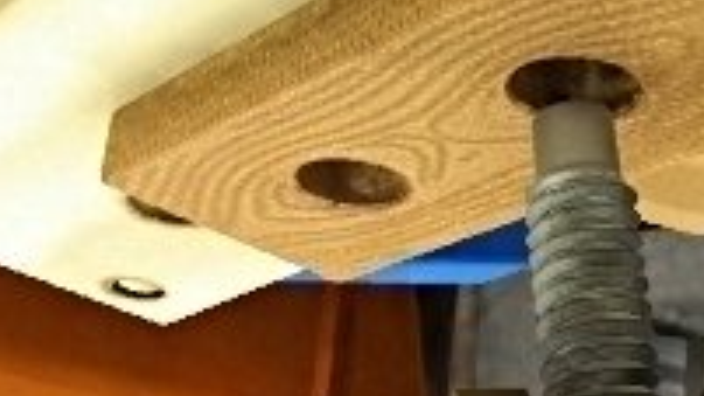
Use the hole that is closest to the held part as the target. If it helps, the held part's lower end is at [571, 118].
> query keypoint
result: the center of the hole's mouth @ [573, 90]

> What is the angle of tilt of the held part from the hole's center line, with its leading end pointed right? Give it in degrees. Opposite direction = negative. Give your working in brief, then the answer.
Leading end at [571, 118]
20 mm back along its center line: [591, 296]
If it were straight, that would be at [560, 297]
The difference has a component of 30.6 px right
At about 10.44 px/mm, that's 30.6 / 10.44 = 2.9 mm
Its back end leans asin(2.9 / 20) = 8° that way, so its leading end points left
Answer: -8
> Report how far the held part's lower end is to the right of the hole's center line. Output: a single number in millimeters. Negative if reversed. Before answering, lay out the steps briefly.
Leading end at [571, 118], hole at [573, 90]
Gap along the axis ≈ 3.7 mm
Pushed straight in, it lands at [573, 86]
Its miss has a component of 0.5 px right
Scale that way ≈ 9.82 px/mm
Offset = 0.5 / 9.82 = 0.1 mm
Answer: 0.1
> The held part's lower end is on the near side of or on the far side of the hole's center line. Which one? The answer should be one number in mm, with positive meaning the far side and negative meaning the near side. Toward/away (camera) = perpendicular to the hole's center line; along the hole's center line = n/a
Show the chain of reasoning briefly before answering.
Leading end at [571, 118], hole at [573, 90]
Gap along the axis ≈ 3.7 mm
Pushed straight in, it lands at [573, 86]
Its miss has a component of 3.8 px to the near side
Scale that way ≈ 4.68 px/mm
Offset = 3.8 / 4.68 = 0.8 mm
Answer: -0.8
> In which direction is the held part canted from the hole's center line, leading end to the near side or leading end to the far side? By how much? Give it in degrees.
Far side, 1°
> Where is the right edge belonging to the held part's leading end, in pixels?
[613, 114]
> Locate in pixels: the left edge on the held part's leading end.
[530, 121]
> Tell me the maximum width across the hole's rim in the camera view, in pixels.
129 px
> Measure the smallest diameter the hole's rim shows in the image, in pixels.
61 px
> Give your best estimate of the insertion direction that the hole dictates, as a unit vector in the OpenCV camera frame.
[0.14, -0.90, 0.41]
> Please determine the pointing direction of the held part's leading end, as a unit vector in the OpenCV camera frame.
[0.00, -0.89, 0.46]
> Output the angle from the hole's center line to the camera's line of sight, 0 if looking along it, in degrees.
61°
